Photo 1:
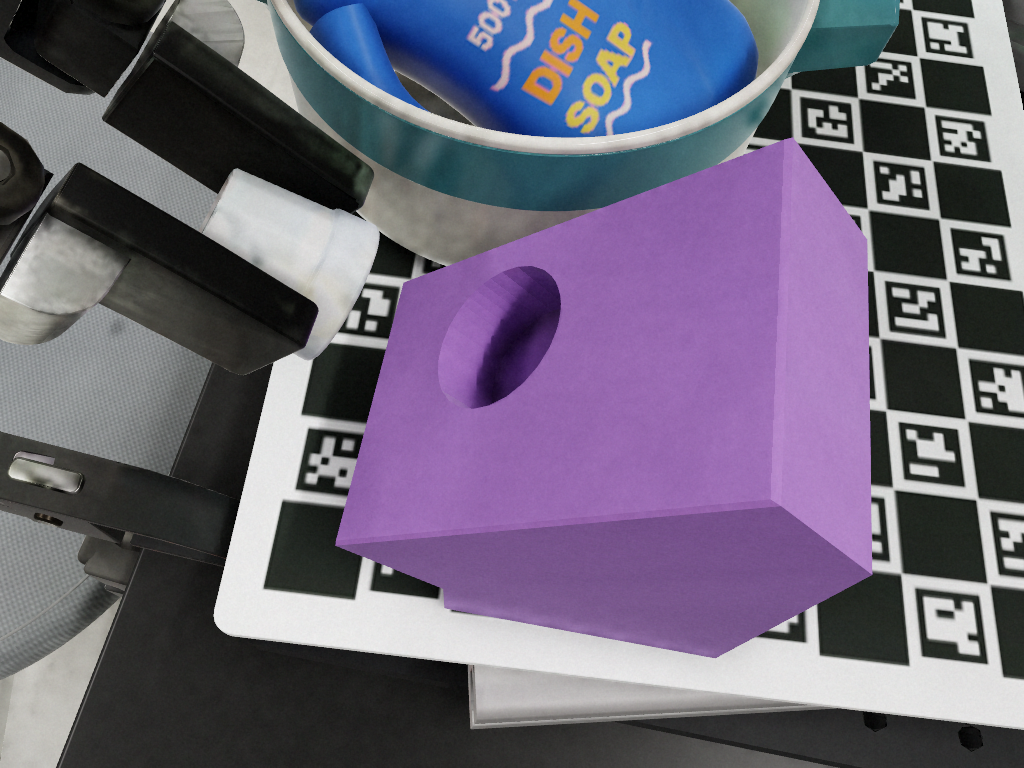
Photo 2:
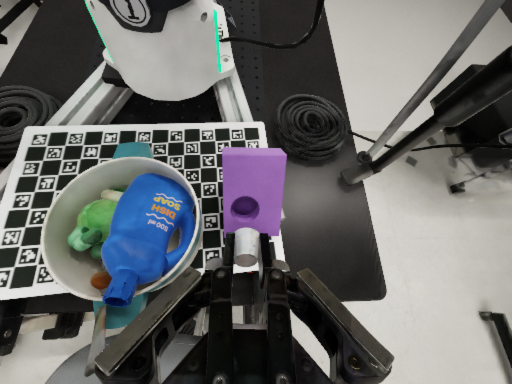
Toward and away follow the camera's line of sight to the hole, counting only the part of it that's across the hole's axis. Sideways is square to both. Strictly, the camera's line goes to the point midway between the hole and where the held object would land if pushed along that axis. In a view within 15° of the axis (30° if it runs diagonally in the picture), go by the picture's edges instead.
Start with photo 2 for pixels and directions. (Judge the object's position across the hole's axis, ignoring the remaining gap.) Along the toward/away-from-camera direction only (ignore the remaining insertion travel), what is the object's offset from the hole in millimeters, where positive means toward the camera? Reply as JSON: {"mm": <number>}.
{"mm": -15.0}
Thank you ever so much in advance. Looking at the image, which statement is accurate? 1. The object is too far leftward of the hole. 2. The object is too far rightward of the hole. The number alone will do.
1
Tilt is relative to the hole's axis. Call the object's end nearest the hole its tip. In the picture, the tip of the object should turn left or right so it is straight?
left
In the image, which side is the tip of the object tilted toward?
Right
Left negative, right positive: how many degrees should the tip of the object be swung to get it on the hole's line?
-6°
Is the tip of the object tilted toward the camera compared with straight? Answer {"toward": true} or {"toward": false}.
{"toward": true}
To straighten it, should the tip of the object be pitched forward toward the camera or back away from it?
The tip should be pitched back away from the camera.
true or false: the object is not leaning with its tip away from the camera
true
